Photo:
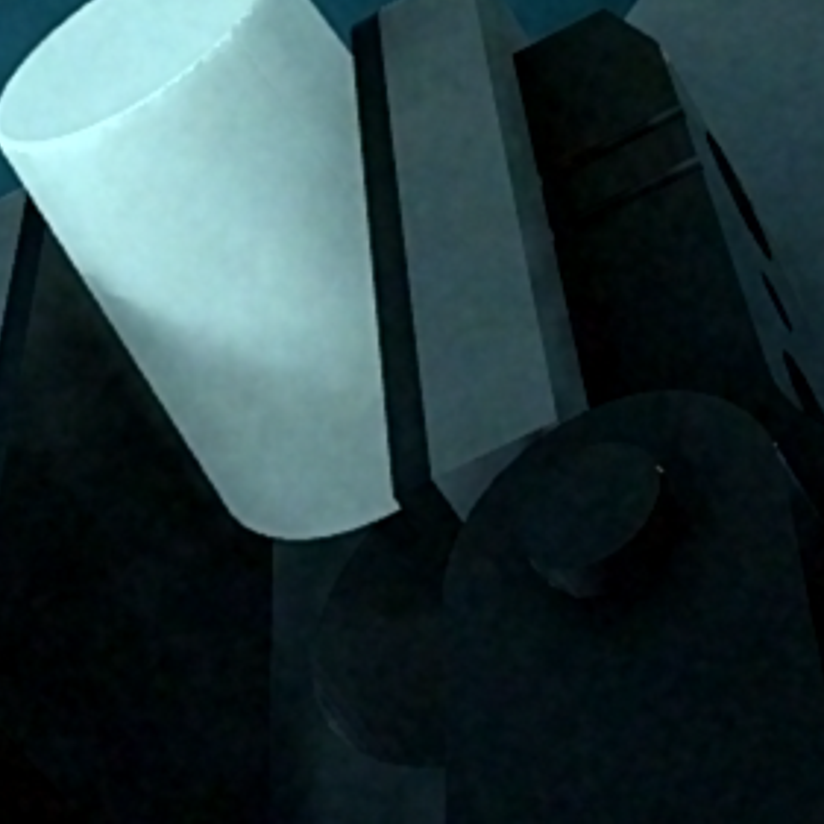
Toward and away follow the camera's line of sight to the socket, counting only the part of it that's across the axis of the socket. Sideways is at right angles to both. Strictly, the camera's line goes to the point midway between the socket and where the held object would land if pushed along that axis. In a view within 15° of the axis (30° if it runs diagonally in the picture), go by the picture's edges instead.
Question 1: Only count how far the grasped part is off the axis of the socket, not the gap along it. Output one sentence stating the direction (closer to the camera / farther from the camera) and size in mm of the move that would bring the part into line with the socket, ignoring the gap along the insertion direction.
Move it 6 mm closer to the camera.
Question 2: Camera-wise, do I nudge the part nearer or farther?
nearer
